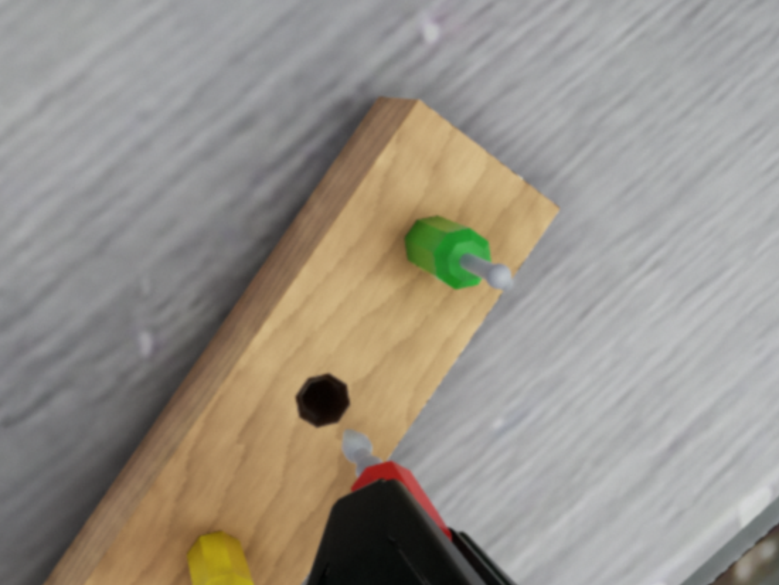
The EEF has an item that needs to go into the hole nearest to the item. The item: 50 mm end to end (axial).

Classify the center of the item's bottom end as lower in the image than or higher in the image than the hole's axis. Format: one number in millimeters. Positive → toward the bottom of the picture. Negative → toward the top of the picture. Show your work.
Leading end at (348, 432), hole at (322, 400)
Gap along the axis ≈ 13.0 mm
Pushed straight in, it lands at (330, 408)
Its miss has a component of 8.3 px toward the bottom of the picture
Scale that way ≈ 5.7 px/mm
Offset = 8.3 / 5.7 = 1.5 mm
Answer: 1.5
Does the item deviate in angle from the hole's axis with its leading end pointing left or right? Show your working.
Leading end at (348, 432)
10 mm back along its center line: (367, 464)
If it were straight, that would be at (363, 454)
The difference has a component of 3.6 px right
At about 6.57 px/mm, that's 3.6 / 6.57 = 0.5 mm
Its rear end leans asin(0.5 / 10) = 3° that way, so its leading end points left
Answer: Left
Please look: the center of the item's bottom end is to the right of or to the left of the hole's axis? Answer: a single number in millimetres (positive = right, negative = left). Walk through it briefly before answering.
Leading end at (348, 432), hole at (322, 400)
Gap along the axis ≈ 13.0 mm
Pushed straight in, it lands at (330, 408)
Its miss has a component of 7.4 px right
Scale that way ≈ 5.84 px/mm
Offset = 7.4 / 5.84 = 1.3 mm
Answer: 1.3
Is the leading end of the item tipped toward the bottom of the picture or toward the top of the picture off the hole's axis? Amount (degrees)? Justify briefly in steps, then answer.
Leading end at (348, 432)
10 mm back along its center line: (367, 464)
If it were straight, that would be at (363, 454)
The difference has a component of 11.3 px toward the bottom of the picture
At about 6.4 px/mm, that's 11.3 / 6.4 = 1.8 mm
Its rear end leans asin(1.8 / 10) = 10° that way, so its leading end points toward the top of the picture
Answer: Up, 10°
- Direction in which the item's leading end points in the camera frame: [-0.31, -0.36, 0.88]
